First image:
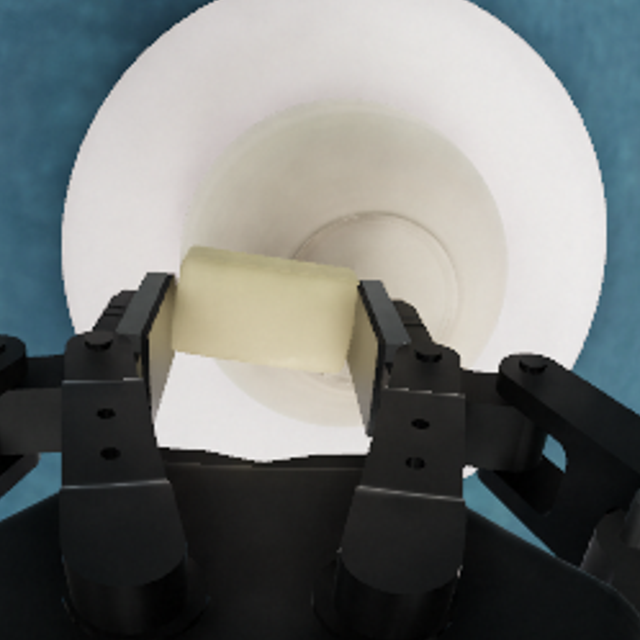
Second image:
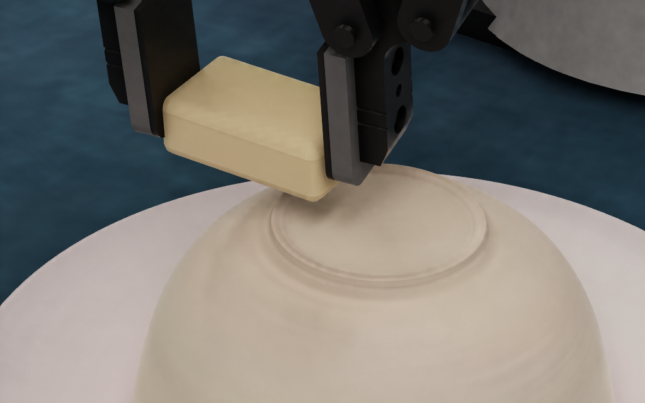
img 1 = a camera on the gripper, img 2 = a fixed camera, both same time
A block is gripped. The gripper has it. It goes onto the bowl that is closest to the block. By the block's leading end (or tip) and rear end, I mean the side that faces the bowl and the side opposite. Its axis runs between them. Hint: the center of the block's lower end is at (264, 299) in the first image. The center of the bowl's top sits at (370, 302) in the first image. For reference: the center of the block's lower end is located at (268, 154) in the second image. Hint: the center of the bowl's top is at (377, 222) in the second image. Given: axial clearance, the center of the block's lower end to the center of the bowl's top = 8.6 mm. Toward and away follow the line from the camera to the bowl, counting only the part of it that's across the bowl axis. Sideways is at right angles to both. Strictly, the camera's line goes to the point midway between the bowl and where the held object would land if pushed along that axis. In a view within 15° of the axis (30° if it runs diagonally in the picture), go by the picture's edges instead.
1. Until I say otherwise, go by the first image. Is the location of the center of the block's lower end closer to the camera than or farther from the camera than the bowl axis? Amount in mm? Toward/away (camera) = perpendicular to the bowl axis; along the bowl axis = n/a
13.7 mm closer

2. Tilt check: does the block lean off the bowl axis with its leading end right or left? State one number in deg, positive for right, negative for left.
+2

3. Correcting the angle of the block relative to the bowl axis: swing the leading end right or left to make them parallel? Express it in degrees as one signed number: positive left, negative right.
+2

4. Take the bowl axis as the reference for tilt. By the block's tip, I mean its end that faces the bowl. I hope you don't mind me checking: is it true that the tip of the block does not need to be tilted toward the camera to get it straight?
Yes

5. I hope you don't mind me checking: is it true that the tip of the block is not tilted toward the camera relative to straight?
No

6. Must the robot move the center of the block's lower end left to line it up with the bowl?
no

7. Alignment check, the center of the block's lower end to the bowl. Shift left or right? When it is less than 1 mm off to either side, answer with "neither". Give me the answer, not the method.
right

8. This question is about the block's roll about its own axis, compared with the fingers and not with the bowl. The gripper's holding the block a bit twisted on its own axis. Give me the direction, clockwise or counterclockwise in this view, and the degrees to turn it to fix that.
Counterclockwise, 7°

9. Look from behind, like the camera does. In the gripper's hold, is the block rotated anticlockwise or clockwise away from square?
It's rotated clockwise by 7 degrees.
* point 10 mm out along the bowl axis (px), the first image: (377, 313)
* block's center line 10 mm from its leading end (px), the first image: (264, 313)
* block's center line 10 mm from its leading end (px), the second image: (266, 118)
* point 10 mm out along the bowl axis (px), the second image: (378, 184)
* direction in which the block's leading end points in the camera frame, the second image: [0.03, 0.81, 0.59]
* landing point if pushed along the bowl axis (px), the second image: (268, 186)
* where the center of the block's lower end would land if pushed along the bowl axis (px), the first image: (263, 291)

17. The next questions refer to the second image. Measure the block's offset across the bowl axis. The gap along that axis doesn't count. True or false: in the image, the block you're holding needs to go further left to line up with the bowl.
False

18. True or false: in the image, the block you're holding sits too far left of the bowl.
True
